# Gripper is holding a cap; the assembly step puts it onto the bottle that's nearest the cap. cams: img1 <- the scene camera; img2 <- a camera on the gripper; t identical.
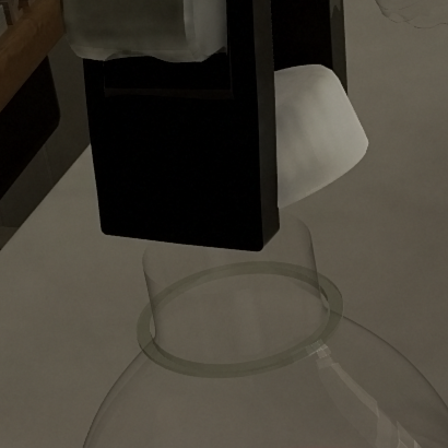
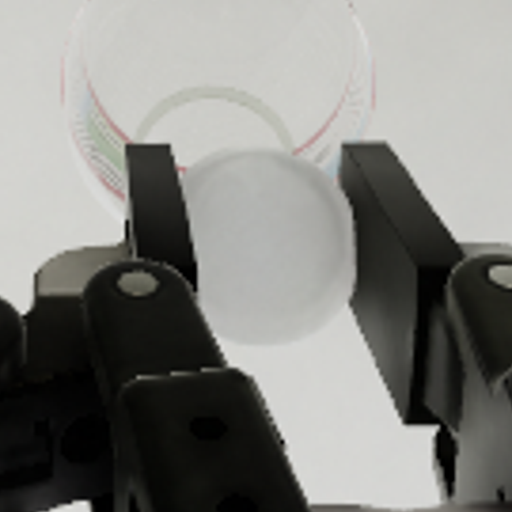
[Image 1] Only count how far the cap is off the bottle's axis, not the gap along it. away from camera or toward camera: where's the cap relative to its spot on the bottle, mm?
away from camera, 4 mm
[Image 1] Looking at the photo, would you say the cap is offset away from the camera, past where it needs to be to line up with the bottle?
Yes
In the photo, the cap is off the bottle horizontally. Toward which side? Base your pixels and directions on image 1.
The right side
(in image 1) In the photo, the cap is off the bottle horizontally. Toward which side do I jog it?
The left side
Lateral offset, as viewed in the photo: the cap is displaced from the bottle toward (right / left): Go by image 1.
Right
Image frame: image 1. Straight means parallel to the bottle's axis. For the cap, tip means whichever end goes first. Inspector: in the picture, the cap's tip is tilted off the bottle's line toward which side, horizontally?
Right
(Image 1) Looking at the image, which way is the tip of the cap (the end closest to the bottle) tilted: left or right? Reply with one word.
right
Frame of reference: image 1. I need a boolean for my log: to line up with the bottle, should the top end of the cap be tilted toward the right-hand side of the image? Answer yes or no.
yes
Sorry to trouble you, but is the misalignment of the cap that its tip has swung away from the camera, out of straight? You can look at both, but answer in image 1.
No
